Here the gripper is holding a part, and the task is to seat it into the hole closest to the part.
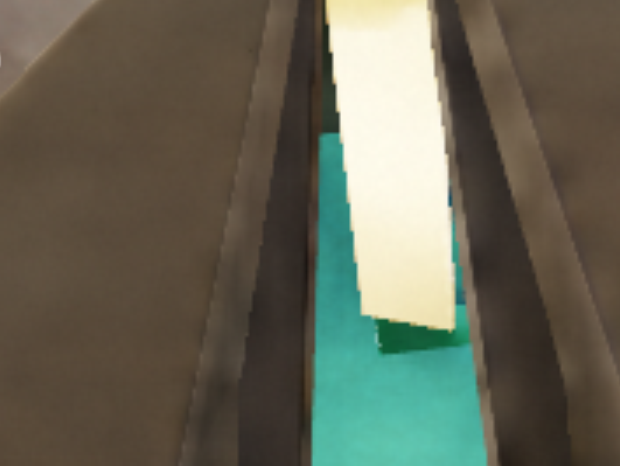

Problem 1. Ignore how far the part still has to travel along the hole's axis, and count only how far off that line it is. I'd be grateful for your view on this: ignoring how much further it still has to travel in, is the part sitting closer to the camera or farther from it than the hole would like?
closer
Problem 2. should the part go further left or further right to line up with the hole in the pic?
further right
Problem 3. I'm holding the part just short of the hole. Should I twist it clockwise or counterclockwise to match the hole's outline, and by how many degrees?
Counterclockwise, 14 degrees.
